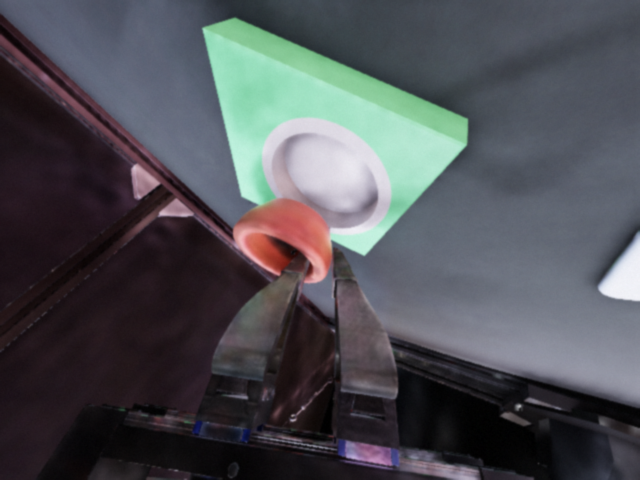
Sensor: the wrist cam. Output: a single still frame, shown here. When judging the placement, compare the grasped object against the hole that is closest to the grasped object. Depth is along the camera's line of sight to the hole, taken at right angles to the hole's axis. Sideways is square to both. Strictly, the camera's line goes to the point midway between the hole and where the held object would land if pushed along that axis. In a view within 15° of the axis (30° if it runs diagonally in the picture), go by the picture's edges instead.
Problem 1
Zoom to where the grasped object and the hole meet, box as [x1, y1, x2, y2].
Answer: [210, 90, 430, 310]
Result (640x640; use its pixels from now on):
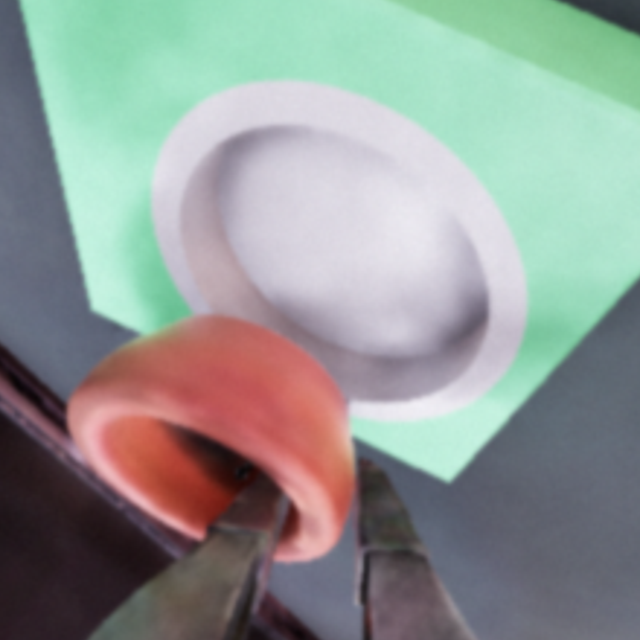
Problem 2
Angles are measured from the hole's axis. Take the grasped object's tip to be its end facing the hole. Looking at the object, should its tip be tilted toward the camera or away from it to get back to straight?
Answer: toward
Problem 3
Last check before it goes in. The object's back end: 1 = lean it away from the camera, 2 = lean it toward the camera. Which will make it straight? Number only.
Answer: 1
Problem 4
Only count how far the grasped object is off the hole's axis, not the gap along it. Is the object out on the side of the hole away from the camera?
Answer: Yes
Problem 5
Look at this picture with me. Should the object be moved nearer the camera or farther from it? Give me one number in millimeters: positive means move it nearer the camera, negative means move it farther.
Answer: +34.9 mm
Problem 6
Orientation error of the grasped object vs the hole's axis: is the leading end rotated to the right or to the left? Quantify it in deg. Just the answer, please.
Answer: 2.1 degrees left
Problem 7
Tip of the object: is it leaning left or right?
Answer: Left.
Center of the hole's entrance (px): (324, 292)
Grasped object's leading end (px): (254, 390)
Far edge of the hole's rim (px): (275, 369)
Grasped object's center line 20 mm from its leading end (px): (221, 450)
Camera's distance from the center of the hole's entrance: 13.1 cm
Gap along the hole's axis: 10.0 mm
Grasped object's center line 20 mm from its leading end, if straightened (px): (217, 449)
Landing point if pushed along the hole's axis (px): (271, 364)
